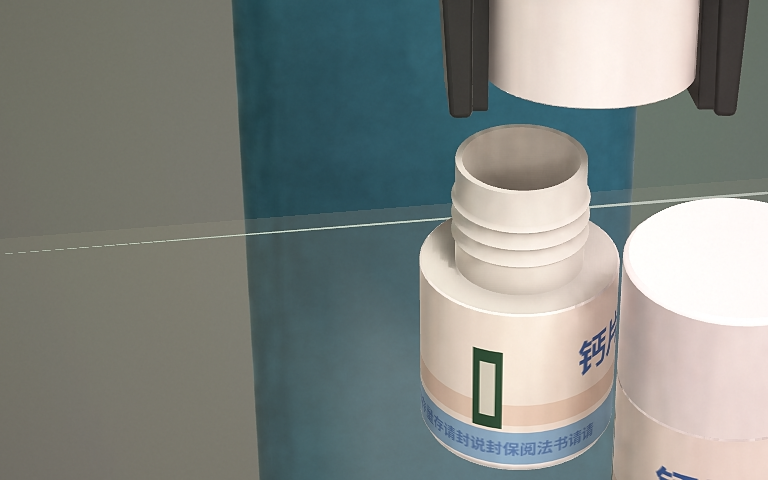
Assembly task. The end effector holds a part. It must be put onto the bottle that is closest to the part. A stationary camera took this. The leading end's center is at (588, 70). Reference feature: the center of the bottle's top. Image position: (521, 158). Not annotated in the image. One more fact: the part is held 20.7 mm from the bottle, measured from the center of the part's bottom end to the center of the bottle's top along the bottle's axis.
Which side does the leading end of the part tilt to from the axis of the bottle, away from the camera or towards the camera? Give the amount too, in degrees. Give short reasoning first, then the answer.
If it were straight, the part would be seen about 60° from end-on
It's seen about 69° from end-on
Its upper end leans 69 - 60 = 9° away from the camera, so its leading end points towards the camera
Final answer: towards, 9°

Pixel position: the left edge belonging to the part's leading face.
(482, 68)

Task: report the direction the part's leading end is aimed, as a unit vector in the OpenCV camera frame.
[0.00, 0.91, 0.42]

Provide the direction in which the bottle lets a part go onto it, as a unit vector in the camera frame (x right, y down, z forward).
[0.01, 0.83, 0.56]

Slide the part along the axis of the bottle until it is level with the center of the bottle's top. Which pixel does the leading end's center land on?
(585, 162)

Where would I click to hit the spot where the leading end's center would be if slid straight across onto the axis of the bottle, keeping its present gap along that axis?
(523, 66)
